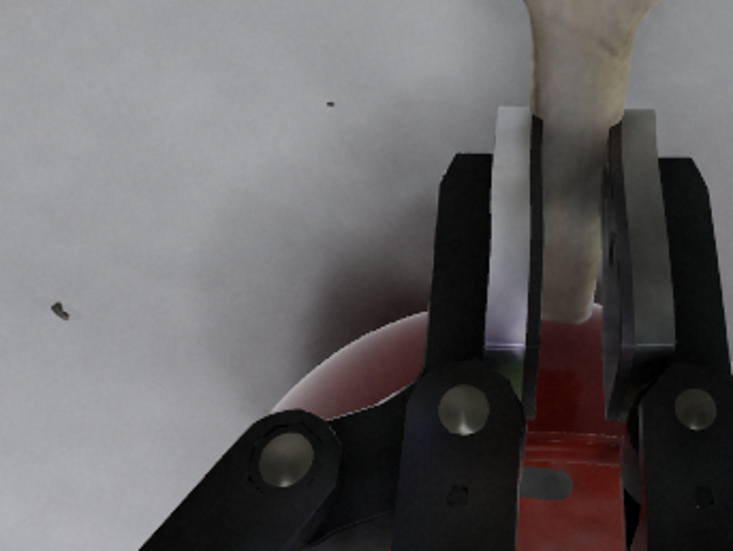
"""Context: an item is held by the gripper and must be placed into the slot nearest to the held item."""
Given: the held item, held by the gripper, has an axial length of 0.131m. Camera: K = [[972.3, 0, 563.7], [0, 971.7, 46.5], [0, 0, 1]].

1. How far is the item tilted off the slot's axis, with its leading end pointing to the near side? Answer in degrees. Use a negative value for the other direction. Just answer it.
-13
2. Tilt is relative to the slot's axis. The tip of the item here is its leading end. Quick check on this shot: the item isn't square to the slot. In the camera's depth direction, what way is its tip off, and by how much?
Away from the camera, 13°
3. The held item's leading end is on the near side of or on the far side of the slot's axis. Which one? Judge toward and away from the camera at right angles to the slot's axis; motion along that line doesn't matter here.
far side
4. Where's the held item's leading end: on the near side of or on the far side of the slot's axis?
far side
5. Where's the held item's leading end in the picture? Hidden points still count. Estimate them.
(554, 310)
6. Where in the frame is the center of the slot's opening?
(536, 482)
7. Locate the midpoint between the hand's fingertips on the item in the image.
(570, 137)
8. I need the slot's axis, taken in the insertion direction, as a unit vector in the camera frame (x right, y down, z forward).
[-0.07, 0.79, 0.61]
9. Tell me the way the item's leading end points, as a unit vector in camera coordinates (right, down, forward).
[-0.05, 0.64, 0.77]
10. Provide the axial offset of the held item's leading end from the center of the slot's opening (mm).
45 mm
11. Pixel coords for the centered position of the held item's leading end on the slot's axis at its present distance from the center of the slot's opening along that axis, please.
(549, 352)
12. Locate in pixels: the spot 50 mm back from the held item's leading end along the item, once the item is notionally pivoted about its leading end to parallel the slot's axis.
(573, 108)
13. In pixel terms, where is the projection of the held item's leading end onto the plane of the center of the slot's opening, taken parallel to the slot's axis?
(542, 441)
